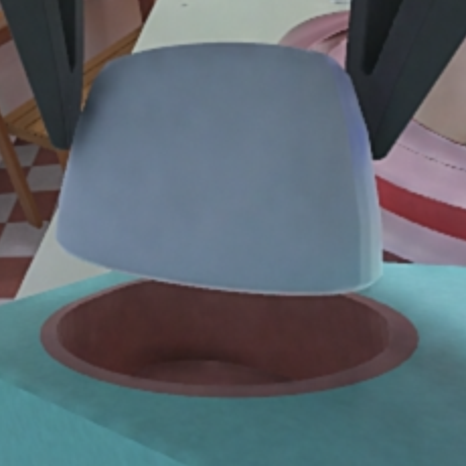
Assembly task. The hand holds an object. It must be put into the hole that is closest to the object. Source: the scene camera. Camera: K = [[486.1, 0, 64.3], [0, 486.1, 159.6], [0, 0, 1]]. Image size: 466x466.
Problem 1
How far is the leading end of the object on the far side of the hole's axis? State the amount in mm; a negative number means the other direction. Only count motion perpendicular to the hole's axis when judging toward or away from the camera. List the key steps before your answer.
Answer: Leading end at (200, 252), hole at (205, 312)
Gap along the axis ≈ 12.7 mm
Pushed straight in, it lands at (208, 312)
Its miss has a component of 0.2 px towards the camera
Scale that way ≈ 1.41 px/mm
Offset = 0.2 / 1.41 = 0.1 mm
So: -0.1
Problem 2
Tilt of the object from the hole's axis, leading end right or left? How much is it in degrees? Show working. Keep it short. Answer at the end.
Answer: Leading end at (200, 252)
30 mm back along its center line: (208, 112)
If it were straight, that would be at (183, 113)
The difference has a component of 24.8 px right
At about 4.84 px/mm, that's 24.8 / 4.84 = 5.1 mm
Its rear end leans asin(5.1 / 30) = 10° that way, so its leading end points left
So: 10° left
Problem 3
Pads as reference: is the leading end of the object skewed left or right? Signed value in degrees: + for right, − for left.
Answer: -1
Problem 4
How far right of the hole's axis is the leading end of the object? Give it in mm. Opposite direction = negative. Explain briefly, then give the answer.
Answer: Leading end at (200, 252), hole at (205, 312)
Gap along the axis ≈ 12.7 mm
Pushed straight in, it lands at (208, 312)
Its miss has a component of 2.7 px right
Scale that way ≈ 4.87 px/mm
Offset = 2.7 / 4.87 = 0.6 mm
So: +0.6
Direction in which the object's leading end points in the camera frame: [-0.06, 1.00, -0.01]
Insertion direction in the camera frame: [0.11, 0.99, -0.04]
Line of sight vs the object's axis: 81°
